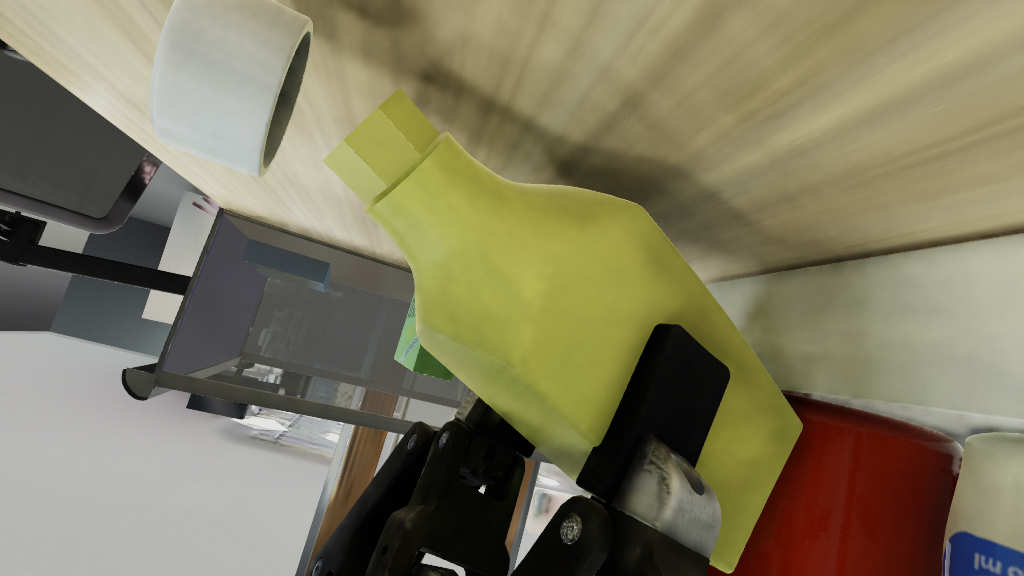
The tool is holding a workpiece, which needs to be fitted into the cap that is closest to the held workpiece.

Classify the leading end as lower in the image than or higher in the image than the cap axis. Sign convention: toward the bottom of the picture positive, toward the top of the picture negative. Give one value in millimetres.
-1.5

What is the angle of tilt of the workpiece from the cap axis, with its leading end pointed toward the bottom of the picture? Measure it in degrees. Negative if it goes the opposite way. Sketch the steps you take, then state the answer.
Leading end at (360, 123)
50 mm back along its center line: (521, 292)
If it were straight, that would be at (572, 214)
The difference has a component of 90.5 px toward the bottom of the picture
At about 4.25 px/mm, that's 90.5 / 4.25 = 21.3 mm
Its rear end leans asin(21.3 / 50) = 25° that way, so its leading end points toward the top of the picture
Answer: -25

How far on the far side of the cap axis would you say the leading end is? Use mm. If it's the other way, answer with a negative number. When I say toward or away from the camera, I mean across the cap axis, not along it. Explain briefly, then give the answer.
Leading end at (360, 123), cap at (286, 101)
Gap along the axis ≈ 11.9 mm
Pushed straight in, it lands at (298, 97)
Its miss has a component of 9.7 px further from the camera
Scale that way ≈ 0.74 px/mm
Offset = 9.7 / 0.74 = 13.1 mm
Answer: 13.1

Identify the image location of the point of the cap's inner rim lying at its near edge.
(275, 97)

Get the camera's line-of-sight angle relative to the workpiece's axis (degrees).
88

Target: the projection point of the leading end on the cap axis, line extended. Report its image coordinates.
(358, 131)
